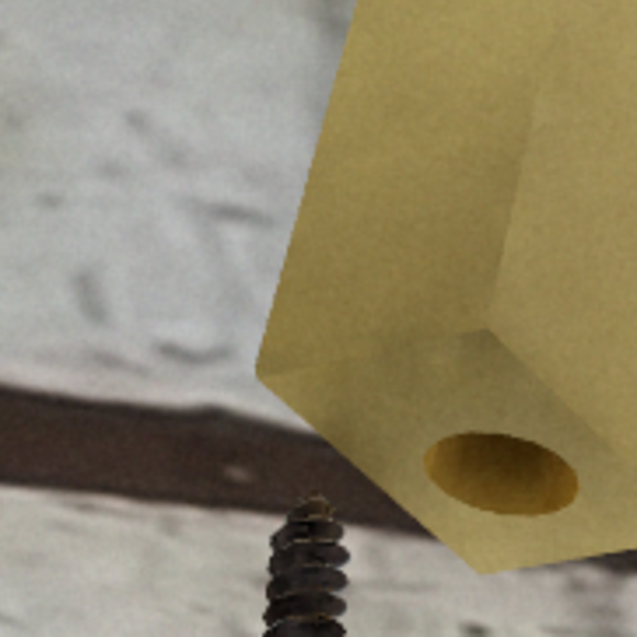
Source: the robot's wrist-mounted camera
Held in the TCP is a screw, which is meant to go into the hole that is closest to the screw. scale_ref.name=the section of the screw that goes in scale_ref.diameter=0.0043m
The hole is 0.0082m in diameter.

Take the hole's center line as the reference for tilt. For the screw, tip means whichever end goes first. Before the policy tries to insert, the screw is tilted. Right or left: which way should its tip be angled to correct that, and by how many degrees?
Right, 9 degrees

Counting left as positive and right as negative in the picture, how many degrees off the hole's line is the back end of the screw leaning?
-9°

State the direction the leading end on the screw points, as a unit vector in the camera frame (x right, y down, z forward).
[-0.01, -0.71, 0.71]

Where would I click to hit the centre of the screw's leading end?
(311, 496)

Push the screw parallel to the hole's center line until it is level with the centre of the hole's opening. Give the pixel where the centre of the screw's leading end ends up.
(312, 488)

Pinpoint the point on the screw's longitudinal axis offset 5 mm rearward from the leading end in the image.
(304, 583)

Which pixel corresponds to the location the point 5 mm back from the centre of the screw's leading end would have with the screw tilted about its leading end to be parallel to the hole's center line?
(289, 581)

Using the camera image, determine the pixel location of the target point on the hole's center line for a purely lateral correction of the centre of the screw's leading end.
(499, 482)

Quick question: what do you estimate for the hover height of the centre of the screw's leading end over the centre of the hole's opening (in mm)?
0.4 mm

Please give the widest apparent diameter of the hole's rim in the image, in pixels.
158 px

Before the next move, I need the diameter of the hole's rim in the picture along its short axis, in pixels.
79 px

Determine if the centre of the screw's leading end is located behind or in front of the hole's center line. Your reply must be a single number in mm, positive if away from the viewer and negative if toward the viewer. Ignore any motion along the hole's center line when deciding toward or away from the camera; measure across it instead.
+5.9
